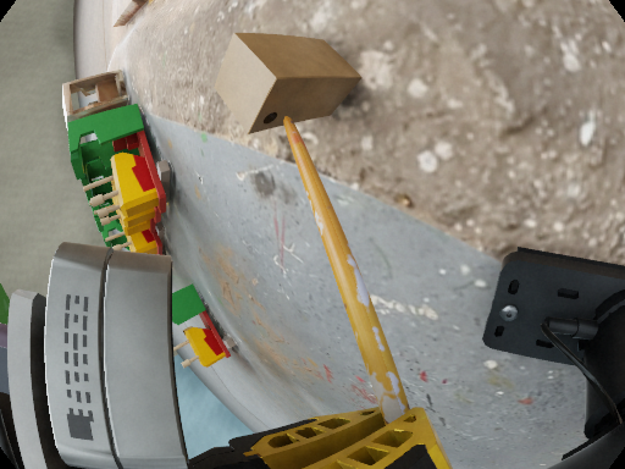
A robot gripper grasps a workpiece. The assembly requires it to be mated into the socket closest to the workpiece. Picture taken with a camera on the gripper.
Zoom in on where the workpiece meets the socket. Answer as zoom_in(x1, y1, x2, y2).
zoom_in(240, 70, 370, 200)
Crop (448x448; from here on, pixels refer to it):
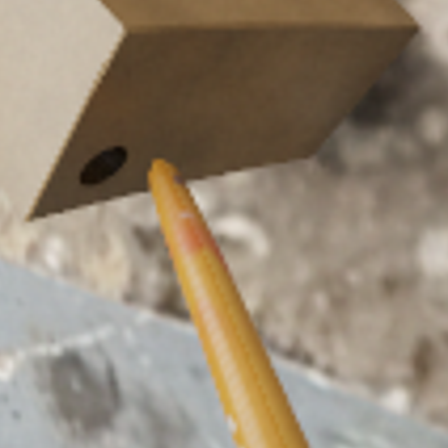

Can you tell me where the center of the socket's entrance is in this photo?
[103, 166]

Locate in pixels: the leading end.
[158, 163]

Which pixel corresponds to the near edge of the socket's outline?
[94, 156]

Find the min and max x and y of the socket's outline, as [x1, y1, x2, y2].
[79, 146, 127, 185]

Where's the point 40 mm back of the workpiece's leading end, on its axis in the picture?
[246, 381]

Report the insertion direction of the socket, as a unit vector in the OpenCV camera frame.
[-0.58, -0.81, 0.03]

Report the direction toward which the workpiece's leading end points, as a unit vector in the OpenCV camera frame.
[-0.32, -0.90, 0.28]

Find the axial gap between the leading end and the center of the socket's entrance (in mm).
6 mm

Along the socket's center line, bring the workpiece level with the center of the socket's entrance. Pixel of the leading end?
[137, 137]

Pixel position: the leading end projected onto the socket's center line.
[124, 192]

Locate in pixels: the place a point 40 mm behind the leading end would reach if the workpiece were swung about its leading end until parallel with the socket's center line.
[321, 371]

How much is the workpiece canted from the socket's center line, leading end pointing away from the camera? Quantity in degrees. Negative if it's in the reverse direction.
17.3

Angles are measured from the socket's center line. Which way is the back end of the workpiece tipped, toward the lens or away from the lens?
Toward the lens
